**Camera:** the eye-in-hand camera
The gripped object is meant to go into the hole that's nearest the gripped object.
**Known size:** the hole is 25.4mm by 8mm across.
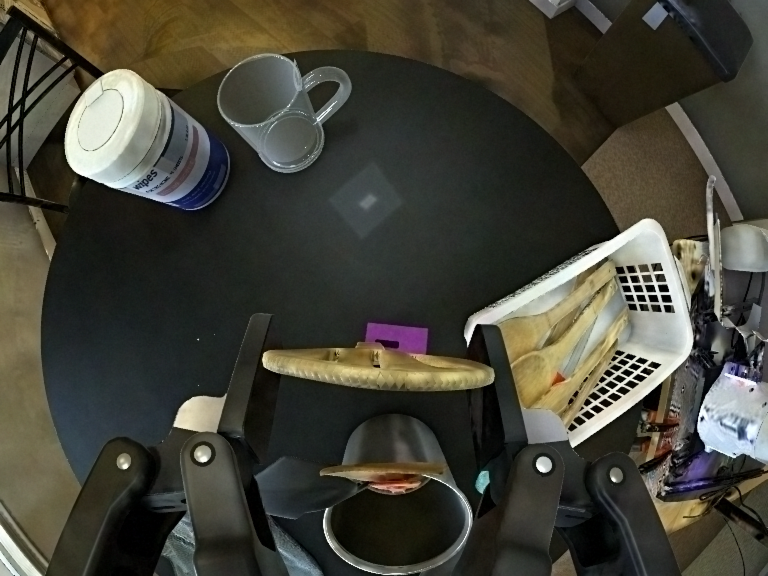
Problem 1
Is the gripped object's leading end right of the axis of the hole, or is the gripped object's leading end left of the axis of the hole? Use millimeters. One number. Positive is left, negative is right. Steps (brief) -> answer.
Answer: Leading end at (369, 345), hole at (386, 344)
Gap along the axis ≈ 5.6 mm
Pushed straight in, it lands at (369, 346)
Its miss has a component of 17.4 px left
Scale that way ≈ 0.96 px/mm
Offset = 17.4 / 0.96 = 18.1 mm
Answer: 18.1
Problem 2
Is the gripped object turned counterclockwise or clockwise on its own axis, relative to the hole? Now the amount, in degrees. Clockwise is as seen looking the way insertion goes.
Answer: 5° counterclockwise
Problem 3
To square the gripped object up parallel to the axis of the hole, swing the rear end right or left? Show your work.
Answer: Leading end at (369, 345)
50 mm back along its center line: (370, 346)
If it were straight, that would be at (365, 330)
The difference has a component of 5.0 px right
At about 1.13 px/mm, that's 5.0 / 1.13 = 4.4 mm
Its rear end leans asin(4.4 / 50) = 5° that way, so its leading end points left
Answer: Left
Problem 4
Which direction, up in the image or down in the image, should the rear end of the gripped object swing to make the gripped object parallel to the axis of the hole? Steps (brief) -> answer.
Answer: Leading end at (369, 345)
50 mm back along its center line: (370, 346)
If it were straight, that would be at (365, 330)
The difference has a component of 14.6 px down in the image
At about 1.08 px/mm, that's 14.6 / 1.08 = 13.5 mm
Its rear end leans asin(13.5 / 50) = 16° that way, so its leading end points up in the image
Answer: Up
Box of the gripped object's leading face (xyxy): [357, 341, 380, 348]
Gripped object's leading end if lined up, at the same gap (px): (386, 342)
